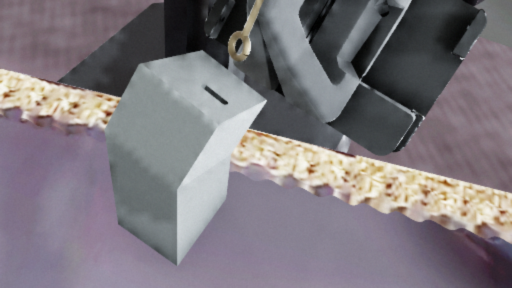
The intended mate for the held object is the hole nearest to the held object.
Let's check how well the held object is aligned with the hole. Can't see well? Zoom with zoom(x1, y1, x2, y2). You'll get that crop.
zoom(120, 0, 290, 170)
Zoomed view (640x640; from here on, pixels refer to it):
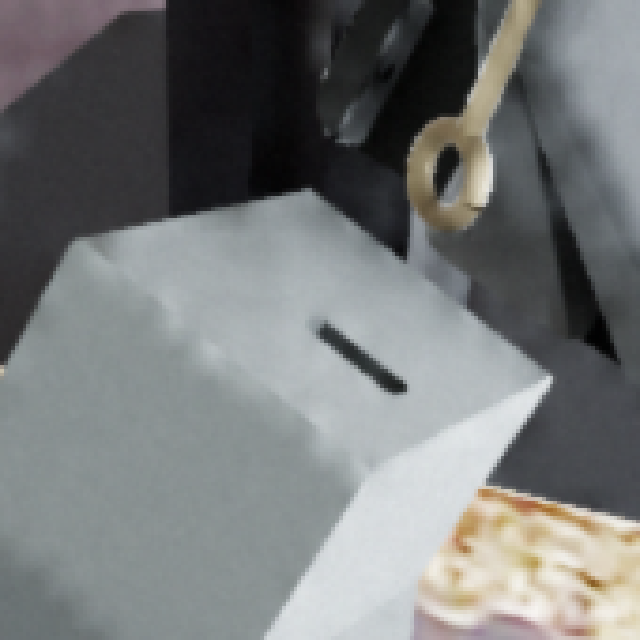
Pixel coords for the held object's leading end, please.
(425, 222)
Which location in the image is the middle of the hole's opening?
(354, 355)
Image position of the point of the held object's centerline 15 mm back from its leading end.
(510, 43)
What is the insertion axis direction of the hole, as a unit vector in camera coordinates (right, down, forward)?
[-0.52, 0.75, 0.42]
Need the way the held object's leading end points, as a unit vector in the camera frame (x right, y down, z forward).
[-0.42, 0.76, 0.50]
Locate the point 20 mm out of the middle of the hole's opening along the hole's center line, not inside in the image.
(485, 143)
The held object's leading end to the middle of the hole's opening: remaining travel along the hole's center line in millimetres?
13.8 mm
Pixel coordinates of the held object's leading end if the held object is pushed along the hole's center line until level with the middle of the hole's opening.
(335, 369)
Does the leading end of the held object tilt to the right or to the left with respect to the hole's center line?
right
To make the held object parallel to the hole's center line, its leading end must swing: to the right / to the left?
left
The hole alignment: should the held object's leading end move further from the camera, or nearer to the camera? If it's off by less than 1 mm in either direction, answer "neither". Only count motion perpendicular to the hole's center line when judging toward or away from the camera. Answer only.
further
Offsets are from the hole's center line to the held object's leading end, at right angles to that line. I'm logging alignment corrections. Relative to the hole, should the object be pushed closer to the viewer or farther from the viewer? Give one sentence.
It should be pushed farther from the viewer.
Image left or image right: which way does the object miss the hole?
Image left
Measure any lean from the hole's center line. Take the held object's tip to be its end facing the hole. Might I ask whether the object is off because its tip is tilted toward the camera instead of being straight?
No
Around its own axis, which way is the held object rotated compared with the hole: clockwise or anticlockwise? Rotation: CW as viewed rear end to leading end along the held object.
clockwise
